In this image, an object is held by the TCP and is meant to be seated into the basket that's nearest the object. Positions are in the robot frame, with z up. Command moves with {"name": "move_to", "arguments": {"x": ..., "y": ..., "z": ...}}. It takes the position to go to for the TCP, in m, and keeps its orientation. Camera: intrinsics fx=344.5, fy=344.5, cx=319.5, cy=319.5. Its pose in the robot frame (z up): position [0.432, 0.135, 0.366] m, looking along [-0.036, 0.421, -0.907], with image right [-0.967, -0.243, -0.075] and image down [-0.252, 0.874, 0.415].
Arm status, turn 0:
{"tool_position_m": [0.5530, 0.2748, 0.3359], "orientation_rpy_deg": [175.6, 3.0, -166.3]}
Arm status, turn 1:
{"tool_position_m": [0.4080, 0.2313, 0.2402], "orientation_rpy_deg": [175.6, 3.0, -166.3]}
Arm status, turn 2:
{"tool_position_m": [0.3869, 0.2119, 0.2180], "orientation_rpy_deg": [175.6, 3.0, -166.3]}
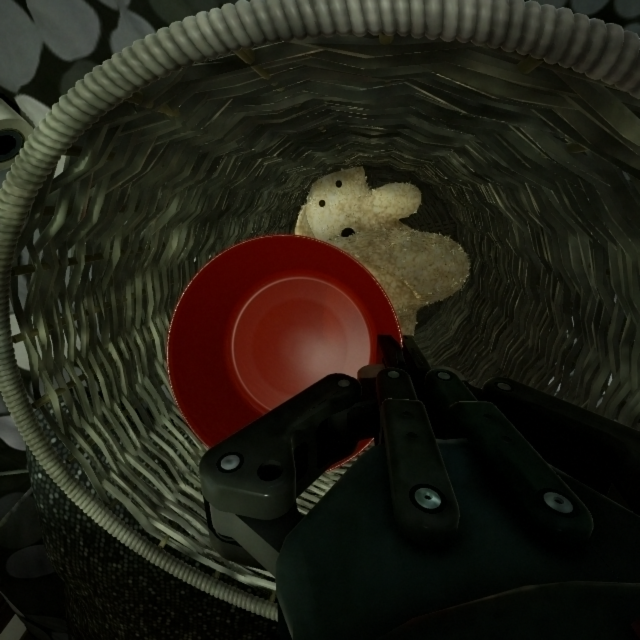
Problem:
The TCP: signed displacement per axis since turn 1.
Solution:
[-0.0211, -0.0194, -0.0222]
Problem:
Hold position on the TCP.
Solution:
{"name": "move_to", "arguments": {"x": 0.3869, "y": 0.2119, "z": 0.2180}}
